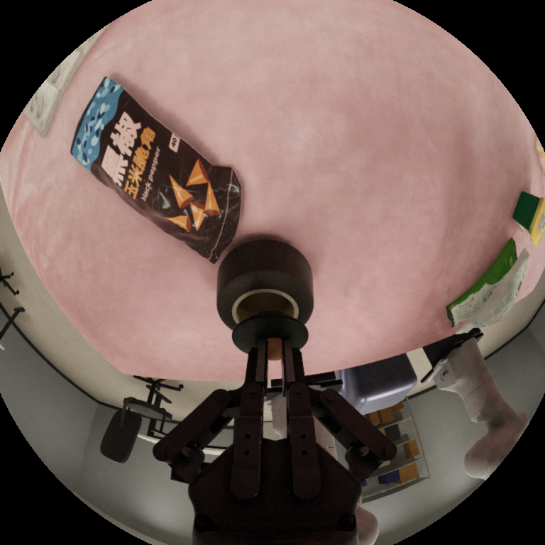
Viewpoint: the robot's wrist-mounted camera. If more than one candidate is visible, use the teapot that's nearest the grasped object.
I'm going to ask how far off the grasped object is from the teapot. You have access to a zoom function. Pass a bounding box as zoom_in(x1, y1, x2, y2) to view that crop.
zoom_in(200, 260, 340, 400)
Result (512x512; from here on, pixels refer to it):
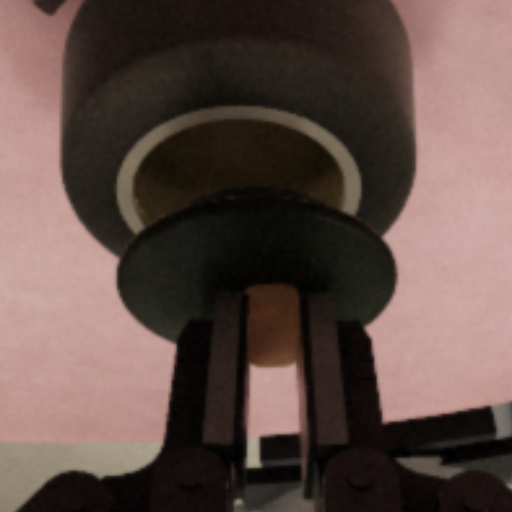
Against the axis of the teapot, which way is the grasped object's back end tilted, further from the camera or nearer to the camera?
further
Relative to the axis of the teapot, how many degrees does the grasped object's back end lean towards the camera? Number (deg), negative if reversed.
-3
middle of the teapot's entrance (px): (238, 199)
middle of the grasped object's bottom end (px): (256, 245)
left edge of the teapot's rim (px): (131, 200)
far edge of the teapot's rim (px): (241, 265)
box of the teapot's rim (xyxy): [132, 120, 344, 264]
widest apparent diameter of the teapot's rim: 213 px
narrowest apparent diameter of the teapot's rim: 144 px
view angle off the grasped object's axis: 53°
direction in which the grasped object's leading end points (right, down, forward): [-0.02, -0.62, 0.79]
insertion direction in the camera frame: [-0.03, -0.58, 0.82]
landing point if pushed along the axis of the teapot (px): (254, 201)
